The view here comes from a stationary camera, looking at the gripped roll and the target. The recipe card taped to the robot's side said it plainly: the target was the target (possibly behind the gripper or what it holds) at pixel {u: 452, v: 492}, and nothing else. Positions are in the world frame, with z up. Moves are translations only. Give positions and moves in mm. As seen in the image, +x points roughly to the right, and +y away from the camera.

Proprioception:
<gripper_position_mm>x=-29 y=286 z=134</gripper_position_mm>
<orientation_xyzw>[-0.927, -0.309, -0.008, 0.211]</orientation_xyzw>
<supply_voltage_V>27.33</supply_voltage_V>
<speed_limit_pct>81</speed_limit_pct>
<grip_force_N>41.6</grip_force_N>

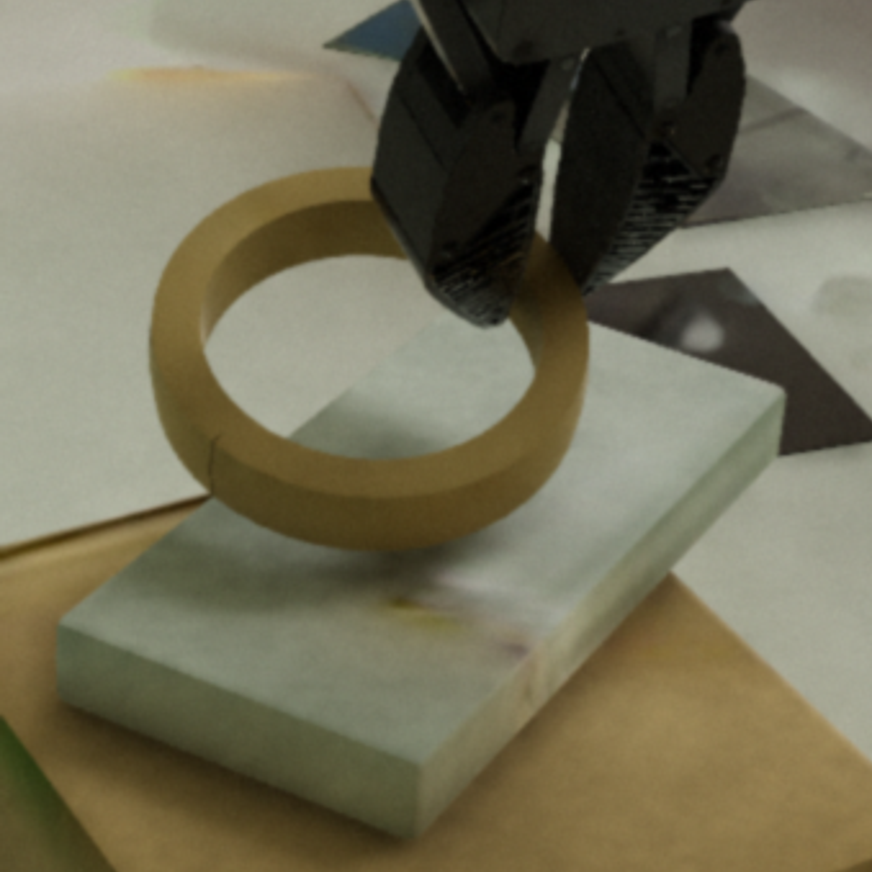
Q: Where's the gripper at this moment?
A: x=-29 y=286 z=134
